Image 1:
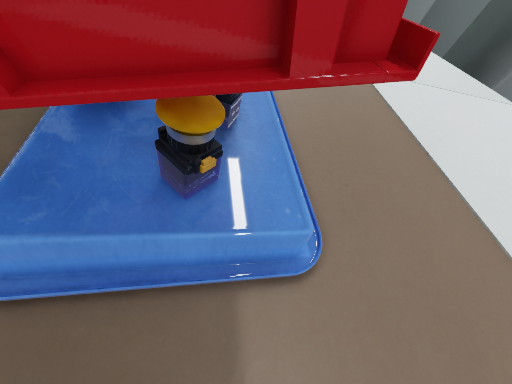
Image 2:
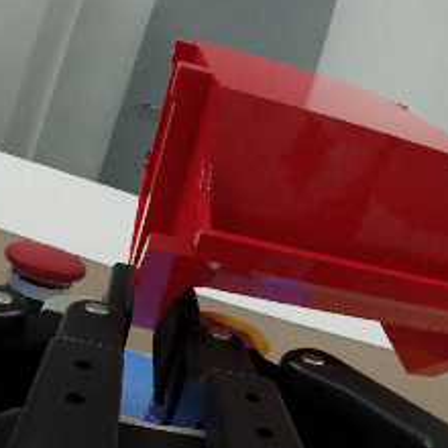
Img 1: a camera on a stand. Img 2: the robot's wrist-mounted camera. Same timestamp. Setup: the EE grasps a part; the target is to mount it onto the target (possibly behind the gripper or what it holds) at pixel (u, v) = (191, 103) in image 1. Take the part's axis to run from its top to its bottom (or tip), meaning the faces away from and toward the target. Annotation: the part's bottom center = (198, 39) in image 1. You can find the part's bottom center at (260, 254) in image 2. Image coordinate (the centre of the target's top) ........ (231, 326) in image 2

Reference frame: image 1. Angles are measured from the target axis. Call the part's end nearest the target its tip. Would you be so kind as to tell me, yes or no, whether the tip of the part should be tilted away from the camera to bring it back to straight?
Yes
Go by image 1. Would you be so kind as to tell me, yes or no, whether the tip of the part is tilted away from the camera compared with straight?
No
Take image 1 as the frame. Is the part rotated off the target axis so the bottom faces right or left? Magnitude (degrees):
right, 13°
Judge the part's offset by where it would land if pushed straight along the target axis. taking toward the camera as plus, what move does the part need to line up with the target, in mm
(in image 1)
-1.7 mm
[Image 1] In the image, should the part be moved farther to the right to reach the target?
No
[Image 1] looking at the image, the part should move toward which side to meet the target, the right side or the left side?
the left side
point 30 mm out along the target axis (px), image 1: (191, 45)
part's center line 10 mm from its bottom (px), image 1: (193, 11)
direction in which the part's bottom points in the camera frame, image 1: [0.00, 0.64, 0.77]
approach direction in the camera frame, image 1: [-0.24, 0.59, 0.77]
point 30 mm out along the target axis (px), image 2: (255, 263)
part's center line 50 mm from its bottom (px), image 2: (298, 144)
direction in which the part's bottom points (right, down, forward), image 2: [-0.22, 0.91, 0.35]
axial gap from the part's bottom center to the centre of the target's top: 33.7 mm
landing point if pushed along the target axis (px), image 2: (233, 325)
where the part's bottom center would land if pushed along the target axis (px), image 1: (196, 105)
